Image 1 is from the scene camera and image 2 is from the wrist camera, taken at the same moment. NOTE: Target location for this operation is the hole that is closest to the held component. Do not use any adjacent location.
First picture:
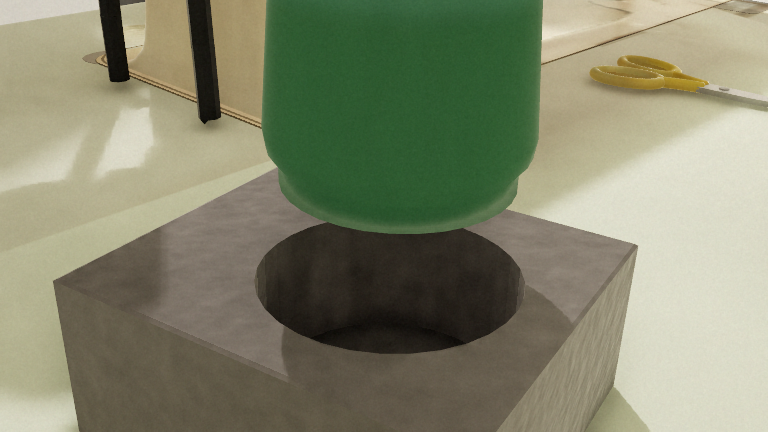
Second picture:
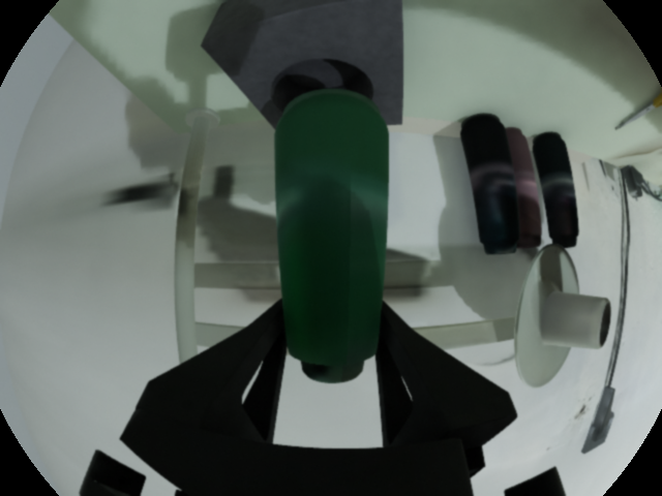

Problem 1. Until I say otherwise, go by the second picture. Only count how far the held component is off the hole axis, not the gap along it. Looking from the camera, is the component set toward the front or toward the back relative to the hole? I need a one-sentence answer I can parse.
It is set toward the front.
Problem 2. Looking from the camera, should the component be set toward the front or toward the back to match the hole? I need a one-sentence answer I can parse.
It should be set toward the back.
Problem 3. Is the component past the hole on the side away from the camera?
No
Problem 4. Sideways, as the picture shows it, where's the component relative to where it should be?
Too far right
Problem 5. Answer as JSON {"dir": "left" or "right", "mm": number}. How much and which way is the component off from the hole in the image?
{"dir": "right", "mm": 5.0}
